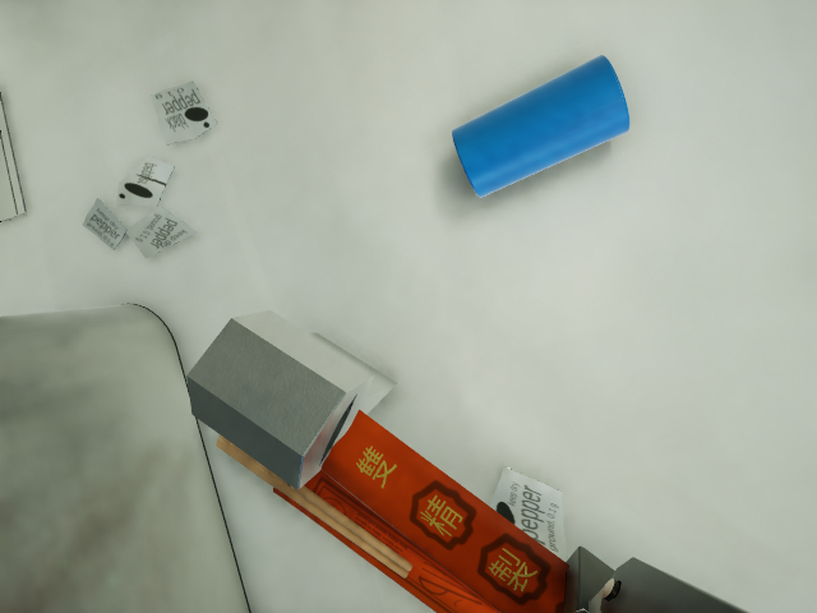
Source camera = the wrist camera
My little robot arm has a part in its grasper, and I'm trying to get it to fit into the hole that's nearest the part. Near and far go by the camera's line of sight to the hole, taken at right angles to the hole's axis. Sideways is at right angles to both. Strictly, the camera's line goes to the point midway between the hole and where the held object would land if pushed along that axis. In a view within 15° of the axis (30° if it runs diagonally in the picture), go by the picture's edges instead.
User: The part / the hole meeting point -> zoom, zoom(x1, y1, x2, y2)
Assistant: zoom(210, 213, 610, 613)
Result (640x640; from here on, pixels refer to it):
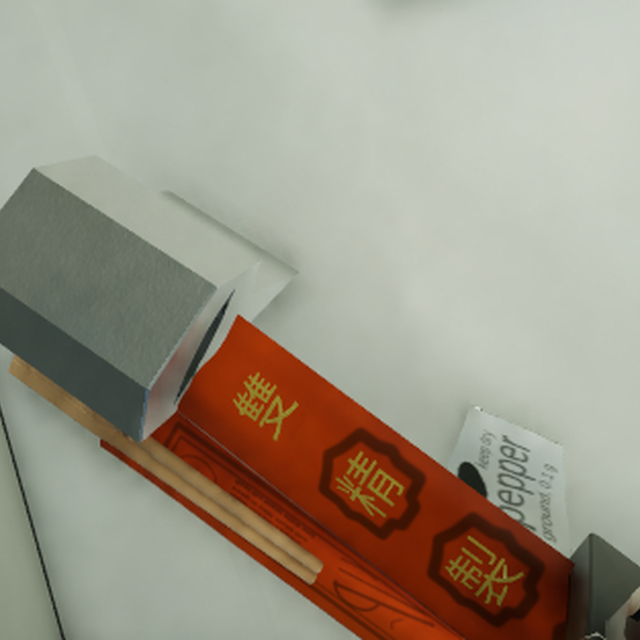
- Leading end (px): (204,361)
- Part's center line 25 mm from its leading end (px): (297,433)
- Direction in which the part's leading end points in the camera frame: [-0.81, -0.54, 0.23]
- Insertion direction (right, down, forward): [-0.84, -0.49, 0.22]
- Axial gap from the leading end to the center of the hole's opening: 2.9 mm
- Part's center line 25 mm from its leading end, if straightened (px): (301,427)
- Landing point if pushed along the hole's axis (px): (193,354)

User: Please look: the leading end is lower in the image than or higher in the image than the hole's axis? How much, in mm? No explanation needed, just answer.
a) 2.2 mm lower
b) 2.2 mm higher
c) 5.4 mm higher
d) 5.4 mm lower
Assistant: a

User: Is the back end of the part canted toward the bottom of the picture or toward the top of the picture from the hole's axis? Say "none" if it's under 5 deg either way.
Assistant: none

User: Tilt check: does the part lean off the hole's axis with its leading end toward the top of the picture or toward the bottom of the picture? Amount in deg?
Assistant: Up, 3 deg

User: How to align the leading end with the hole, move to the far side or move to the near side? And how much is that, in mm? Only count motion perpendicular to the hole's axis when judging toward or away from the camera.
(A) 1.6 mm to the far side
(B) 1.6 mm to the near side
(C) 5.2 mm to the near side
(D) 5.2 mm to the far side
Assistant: D

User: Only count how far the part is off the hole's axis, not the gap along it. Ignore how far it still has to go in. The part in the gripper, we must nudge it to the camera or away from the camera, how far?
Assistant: Away from the camera, 5.2 mm.
